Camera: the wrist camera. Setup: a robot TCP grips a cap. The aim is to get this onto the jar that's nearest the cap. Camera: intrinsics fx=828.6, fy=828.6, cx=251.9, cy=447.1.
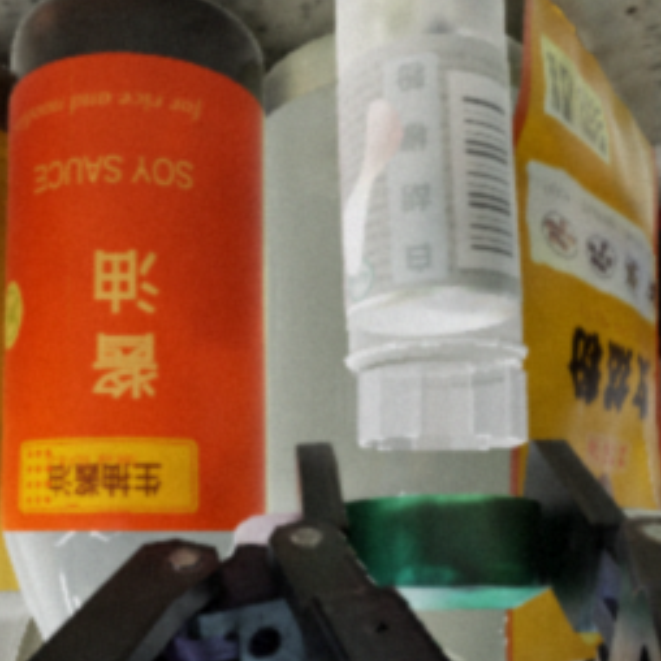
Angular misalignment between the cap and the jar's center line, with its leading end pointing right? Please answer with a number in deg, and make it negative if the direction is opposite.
-1
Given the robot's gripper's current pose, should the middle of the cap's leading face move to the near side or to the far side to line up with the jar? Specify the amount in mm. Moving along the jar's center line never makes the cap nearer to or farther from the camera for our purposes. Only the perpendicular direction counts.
Can't tell exactly from this view: somewhere between 9.0 mm to the far side and 33.0 mm to the far side. A closer look or another angle would help.
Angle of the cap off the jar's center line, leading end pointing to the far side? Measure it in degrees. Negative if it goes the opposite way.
4
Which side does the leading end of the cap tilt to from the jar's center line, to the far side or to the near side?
far side
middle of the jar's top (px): (439, 444)
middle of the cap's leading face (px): (431, 505)
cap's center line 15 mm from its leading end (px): (434, 583)
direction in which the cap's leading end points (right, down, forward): [0.00, -0.98, 0.17]
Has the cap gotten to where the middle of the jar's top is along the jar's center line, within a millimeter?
no
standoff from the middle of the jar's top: 13.7 mm
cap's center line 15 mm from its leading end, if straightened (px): (433, 583)
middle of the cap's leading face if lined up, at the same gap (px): (440, 507)
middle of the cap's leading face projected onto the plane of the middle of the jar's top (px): (430, 436)
